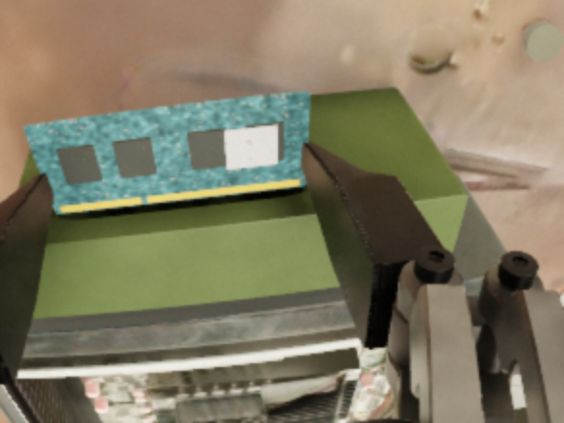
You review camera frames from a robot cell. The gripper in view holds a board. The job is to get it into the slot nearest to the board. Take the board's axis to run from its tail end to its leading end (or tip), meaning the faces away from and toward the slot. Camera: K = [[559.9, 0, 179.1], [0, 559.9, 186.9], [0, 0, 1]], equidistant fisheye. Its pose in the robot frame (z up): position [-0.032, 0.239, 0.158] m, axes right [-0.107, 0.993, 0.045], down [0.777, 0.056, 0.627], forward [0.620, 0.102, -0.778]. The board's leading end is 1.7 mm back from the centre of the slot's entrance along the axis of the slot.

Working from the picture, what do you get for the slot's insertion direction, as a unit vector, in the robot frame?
[0.97, 0.23, 0.00]

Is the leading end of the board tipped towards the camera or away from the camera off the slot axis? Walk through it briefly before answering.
Leading end at (179, 199)
20 mm back along its center line: (169, 141)
If it were straight, that would be at (169, 136)
The difference has a component of 4.1 px towards the camera
At about 2.3 px/mm, that's 4.1 / 2.3 = 1.8 mm
Its tail end leans asin(1.8 / 20) = 5° that way, so its leading end points away from the camera
Final answer: Away

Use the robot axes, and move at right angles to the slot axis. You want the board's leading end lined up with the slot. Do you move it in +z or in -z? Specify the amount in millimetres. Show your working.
Move right ≈ 0.8 mm, along [-0.23, 0.97, -0.05]
Move away from the camera ≈ 0.3 mm, along [0.01, -0.05, -1.00]
z: 0.8 × -0.05 + 0.3 × -1.0 = -0.3 mm
Final answer: -z, 0.3 mm

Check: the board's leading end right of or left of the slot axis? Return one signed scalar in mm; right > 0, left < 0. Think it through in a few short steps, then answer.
Leading end at (179, 199), slot at (183, 202)
Gap along the axis ≈ 1.7 mm
Pushed straight in, it lands at (180, 203)
Its miss has a component of 3.1 px left
Scale that way ≈ 3.75 px/mm
Offset = 3.1 / 3.75 = 0.8 mm
Final answer: -0.8

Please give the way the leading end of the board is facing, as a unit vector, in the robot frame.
[0.97, 0.23, -0.09]
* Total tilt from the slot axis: 5°
